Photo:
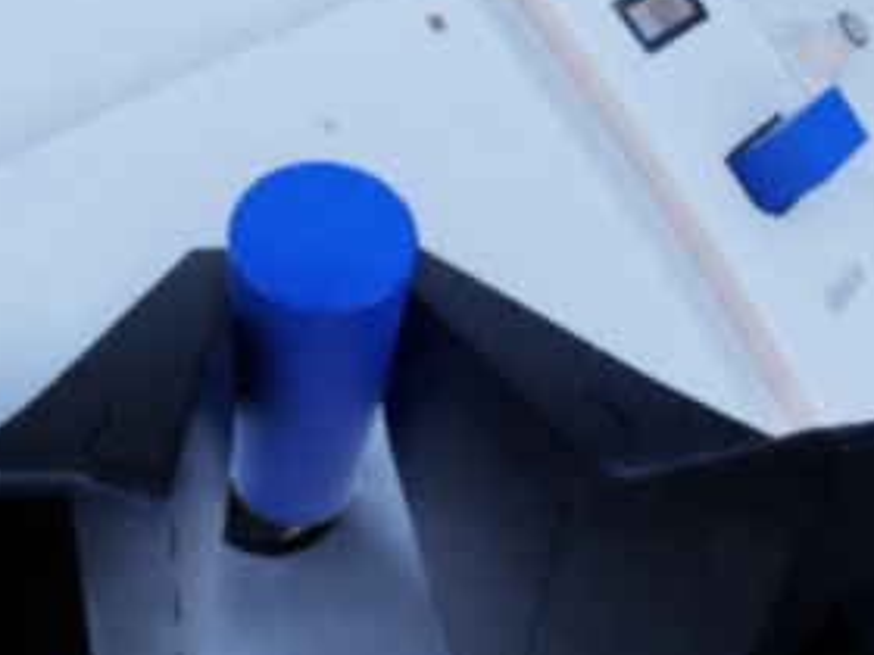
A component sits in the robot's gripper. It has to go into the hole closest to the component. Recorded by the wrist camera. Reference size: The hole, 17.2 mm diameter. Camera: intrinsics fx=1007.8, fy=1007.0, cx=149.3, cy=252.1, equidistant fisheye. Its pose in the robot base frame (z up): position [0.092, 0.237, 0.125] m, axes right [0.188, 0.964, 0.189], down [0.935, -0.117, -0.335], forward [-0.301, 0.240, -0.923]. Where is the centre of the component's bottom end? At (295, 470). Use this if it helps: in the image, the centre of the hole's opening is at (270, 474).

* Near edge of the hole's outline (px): (211, 498)
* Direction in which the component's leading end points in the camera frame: [0.08, 0.59, 0.80]
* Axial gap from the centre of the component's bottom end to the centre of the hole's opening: 4.7 mm
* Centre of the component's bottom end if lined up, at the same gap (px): (281, 469)
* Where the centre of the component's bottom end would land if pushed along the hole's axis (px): (283, 475)

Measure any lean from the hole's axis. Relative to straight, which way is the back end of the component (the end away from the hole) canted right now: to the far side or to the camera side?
Camera side

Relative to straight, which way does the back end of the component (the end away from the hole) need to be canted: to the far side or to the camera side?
Far side

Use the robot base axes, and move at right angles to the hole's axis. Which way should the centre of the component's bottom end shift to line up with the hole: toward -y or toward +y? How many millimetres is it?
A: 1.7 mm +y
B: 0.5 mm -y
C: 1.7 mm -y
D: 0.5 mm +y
C

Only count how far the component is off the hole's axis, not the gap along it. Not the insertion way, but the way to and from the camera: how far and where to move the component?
1.6 mm closer to the camera

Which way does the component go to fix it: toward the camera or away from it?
Toward the camera, 1.6 mm.

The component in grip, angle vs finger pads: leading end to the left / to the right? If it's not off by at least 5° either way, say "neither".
neither

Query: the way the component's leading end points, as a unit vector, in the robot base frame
[0.32, 0.20, -0.93]

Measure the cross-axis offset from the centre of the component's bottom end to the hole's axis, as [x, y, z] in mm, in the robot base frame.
[-0.4, -1.7, 0.0]

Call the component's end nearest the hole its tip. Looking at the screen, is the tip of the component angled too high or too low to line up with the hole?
Too low

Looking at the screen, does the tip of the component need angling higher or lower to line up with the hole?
Higher

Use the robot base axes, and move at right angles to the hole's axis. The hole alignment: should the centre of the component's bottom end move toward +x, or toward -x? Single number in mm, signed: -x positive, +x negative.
+0.4

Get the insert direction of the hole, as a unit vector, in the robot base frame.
[0.00, 0.00, -1.00]

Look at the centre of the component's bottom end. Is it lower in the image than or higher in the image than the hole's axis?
Lower

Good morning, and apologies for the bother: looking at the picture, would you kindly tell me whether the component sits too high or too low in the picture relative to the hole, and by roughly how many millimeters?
Too low, by 0.7 mm
